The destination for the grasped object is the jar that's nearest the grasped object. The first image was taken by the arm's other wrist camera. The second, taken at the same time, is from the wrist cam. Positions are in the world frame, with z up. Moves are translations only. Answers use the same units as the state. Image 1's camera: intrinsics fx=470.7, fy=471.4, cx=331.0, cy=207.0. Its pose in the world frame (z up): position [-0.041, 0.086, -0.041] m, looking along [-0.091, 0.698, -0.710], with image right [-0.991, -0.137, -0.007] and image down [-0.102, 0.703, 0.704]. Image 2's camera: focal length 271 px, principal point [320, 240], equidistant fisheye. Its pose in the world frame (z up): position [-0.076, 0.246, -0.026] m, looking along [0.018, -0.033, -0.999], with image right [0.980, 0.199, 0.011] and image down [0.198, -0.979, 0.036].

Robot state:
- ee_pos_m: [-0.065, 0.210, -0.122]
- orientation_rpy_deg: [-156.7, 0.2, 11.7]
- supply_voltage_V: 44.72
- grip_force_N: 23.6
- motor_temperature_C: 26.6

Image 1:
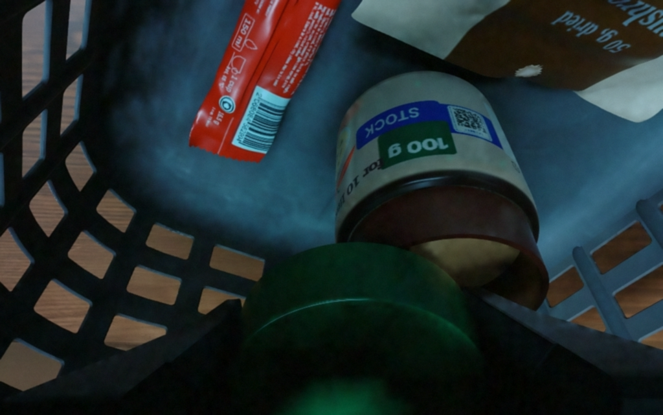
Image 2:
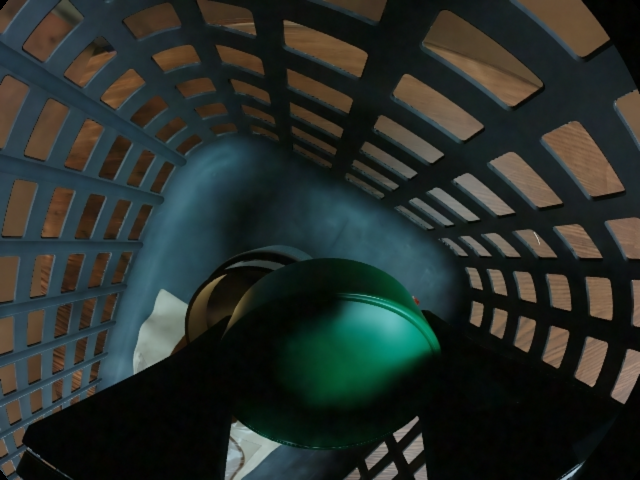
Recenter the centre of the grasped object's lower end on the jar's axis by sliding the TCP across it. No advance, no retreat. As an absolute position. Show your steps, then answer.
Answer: Now at [-0.065, 0.210, -0.122]
Move by [-0.027, -0.007, 0.000]
x: -0.065 - 0.027 = -0.092
y: 0.210 - 0.007 = 0.203
z: -0.122 + 0.000 = -0.122
Answer: [-0.092, 0.203, -0.122]

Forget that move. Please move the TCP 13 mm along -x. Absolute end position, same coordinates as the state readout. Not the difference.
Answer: [-0.078, 0.210, -0.122]

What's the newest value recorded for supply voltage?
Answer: 44.72 V
